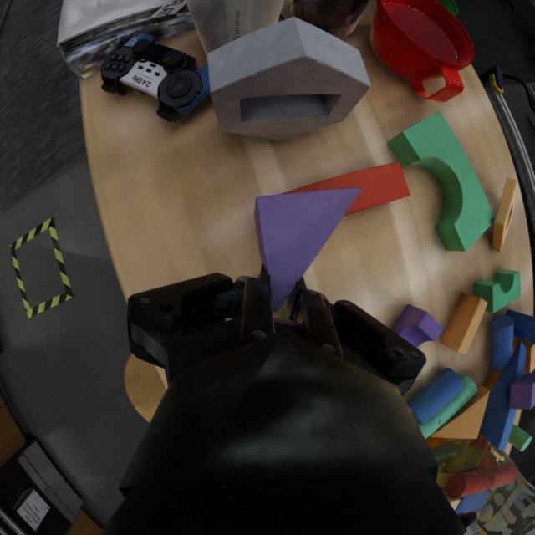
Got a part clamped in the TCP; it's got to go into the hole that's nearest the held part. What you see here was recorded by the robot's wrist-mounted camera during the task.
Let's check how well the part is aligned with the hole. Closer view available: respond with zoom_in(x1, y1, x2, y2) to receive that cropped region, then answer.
zoom_in(180, 0, 510, 330)
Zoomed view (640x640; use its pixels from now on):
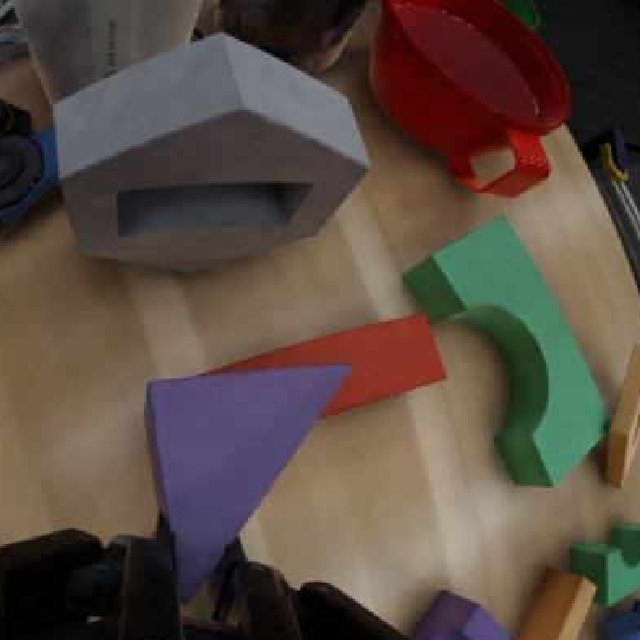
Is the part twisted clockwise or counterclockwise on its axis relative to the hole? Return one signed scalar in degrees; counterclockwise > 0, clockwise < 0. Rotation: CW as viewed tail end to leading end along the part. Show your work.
Across its leading end, its midline runs from (144, 398) to (332, 378)
Matched to the hole, that would run from (144, 399) to (334, 377)
So it's rolled about 2° clockwise
So: -2
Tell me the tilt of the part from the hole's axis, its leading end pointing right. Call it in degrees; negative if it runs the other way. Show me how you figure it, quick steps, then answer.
Leading end at (243, 386)
50 mm back along its center line: (267, 517)
If it were straight, that would be at (261, 517)
The difference has a component of 6.2 px right
At about 2.68 px/mm, that's 6.2 / 2.68 = 2.3 mm
Its tail end leans asin(2.3 / 50) = 3° that way, so its leading end points left
So: -3
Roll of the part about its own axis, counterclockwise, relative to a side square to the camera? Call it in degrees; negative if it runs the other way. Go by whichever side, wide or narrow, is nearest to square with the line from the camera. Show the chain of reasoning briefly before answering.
Across its leading end, its midline runs from (144, 398) to (332, 378)
Square to the camera, that would run from (147, 405) to (339, 369)
So it's rolled about 16° clockwise
So: -16
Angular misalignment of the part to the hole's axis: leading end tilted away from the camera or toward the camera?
away
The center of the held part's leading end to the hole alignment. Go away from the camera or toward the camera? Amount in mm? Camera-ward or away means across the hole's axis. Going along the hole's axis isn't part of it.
0.0 mm
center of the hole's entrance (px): (212, 207)
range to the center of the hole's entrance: 22.0 cm
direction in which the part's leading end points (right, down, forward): [-0.16, -0.99, 0.06]
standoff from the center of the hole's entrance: 76.1 mm
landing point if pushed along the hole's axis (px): (211, 207)
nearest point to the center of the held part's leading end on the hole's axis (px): (243, 386)
